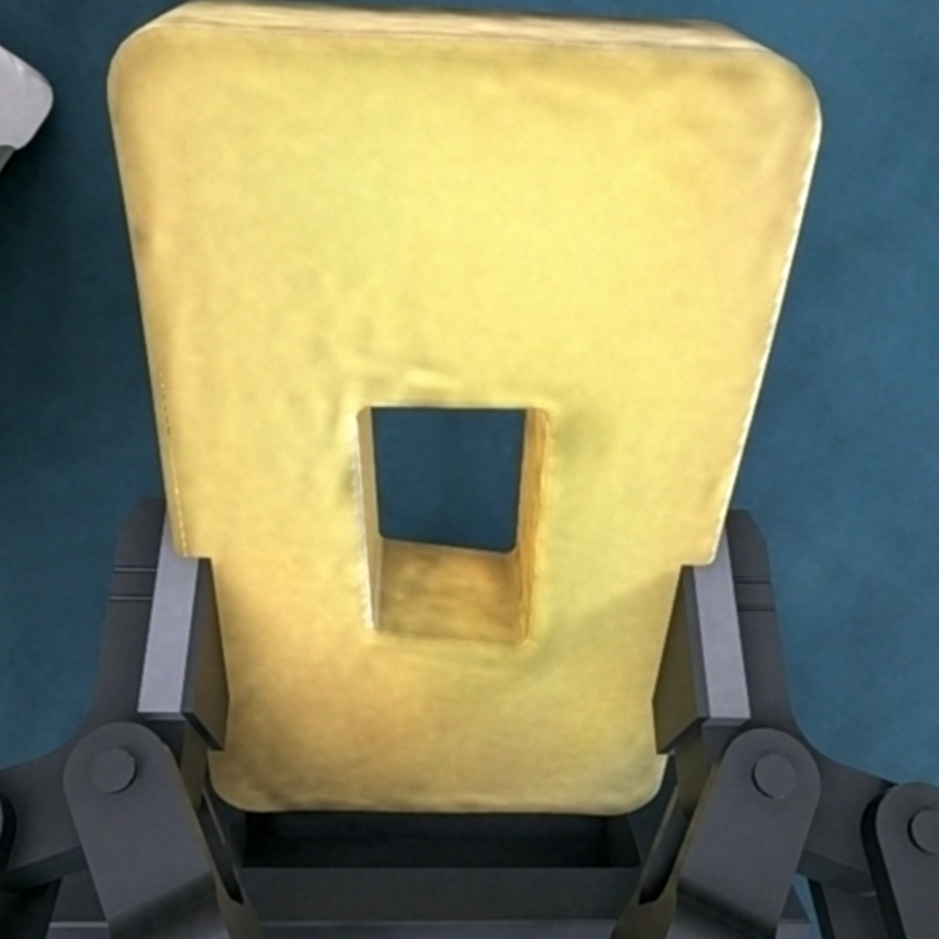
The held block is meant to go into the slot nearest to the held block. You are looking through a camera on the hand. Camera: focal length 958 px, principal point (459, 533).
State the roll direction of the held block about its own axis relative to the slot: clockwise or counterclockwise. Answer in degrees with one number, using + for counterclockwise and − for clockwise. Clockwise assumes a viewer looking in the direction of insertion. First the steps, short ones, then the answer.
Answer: Across its leading end, its midline runs from (248, 758) to (622, 761)
Matched to the slot, that would run from (247, 761) to (621, 759)
So it's rolled about 1° clockwise
=> -1
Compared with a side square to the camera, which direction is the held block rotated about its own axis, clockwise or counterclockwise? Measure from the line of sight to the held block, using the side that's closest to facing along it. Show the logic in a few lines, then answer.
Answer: Across its leading end, its midline runs from (248, 758) to (622, 761)
Square to the camera, that would run from (249, 752) to (623, 767)
So it's rolled about 2° counterclockwise
=> counterclockwise
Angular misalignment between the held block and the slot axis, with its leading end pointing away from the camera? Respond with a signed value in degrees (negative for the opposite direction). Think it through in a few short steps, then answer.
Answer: Leading end at (437, 760)
50 mm back along its center line: (447, 523)
If it were straight, that would be at (451, 497)
The difference has a component of 22.4 px closer to the camera
At about 2.82 px/mm, that's 22.4 / 2.82 = 7.9 mm
Its tail end leans asin(7.9 / 50) = 9° that way, so its leading end points farther from the camera
=> 9
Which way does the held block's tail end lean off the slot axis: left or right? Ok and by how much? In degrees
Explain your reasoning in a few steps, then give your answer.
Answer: Leading end at (437, 760)
50 mm back along its center line: (447, 523)
If it were straight, that would be at (451, 497)
The difference has a component of 2.7 px left
At about 6.78 px/mm, that's 2.7 / 6.78 = 0.4 mm
Its tail end leans asin(0.4 / 50) = 0° that way
=> 0°
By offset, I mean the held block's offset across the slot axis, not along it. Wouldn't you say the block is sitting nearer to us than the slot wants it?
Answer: Yes
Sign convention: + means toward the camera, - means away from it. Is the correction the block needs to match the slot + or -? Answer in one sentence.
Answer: The correction is -.
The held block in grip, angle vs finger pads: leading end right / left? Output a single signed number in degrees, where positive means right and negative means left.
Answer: 0
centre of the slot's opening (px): (433, 815)
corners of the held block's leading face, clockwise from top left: (258, 706), (611, 710), (634, 819), (236, 817)
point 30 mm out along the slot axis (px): (440, 680)
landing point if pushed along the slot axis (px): (433, 831)
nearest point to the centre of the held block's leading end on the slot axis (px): (437, 744)
